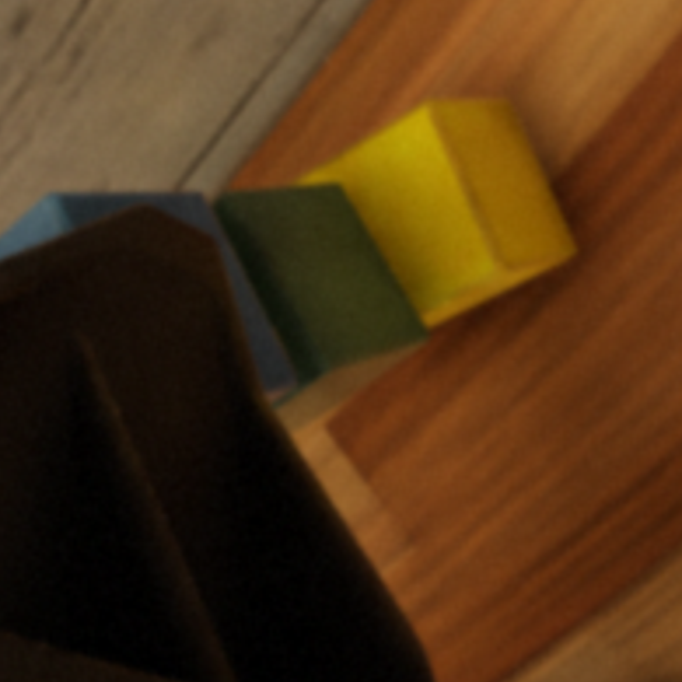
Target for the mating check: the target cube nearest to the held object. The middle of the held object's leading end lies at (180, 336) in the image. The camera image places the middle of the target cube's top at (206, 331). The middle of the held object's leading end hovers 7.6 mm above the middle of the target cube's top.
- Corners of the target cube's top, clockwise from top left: (99, 296), (225, 185), (329, 370), (187, 469)
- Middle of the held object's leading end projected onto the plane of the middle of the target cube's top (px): (215, 329)

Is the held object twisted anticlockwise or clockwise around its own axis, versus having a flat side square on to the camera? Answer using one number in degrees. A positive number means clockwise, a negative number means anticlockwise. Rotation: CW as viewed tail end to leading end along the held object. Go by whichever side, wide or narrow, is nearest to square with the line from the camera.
-22

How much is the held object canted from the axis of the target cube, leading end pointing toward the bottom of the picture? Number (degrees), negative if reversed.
2

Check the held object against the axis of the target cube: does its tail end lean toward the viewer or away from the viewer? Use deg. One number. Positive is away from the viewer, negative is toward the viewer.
-1
